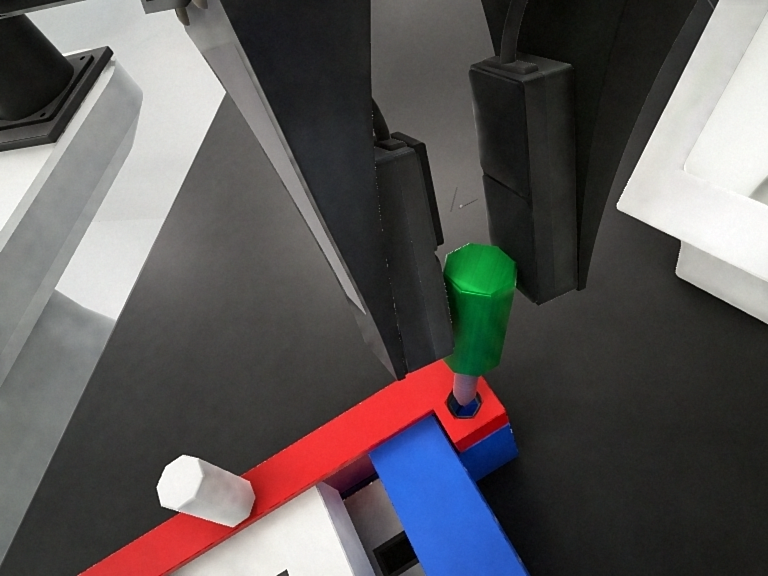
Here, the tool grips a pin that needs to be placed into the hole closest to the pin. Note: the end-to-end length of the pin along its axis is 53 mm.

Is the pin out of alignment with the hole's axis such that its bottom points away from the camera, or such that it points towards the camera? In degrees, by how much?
Towards, 3°
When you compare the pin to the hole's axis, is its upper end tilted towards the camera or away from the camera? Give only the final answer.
Away
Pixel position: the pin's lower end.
[463, 401]
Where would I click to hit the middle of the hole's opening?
[463, 402]
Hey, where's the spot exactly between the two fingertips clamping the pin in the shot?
[475, 313]
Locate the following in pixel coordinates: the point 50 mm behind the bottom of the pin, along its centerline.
[479, 277]
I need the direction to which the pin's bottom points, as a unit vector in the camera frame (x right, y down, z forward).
[0.05, 0.65, 0.76]
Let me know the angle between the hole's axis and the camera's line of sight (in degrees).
22°
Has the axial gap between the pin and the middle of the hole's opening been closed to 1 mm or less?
Yes
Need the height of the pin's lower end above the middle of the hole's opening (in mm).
0.3 mm
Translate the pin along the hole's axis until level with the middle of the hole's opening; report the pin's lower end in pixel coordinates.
[463, 401]
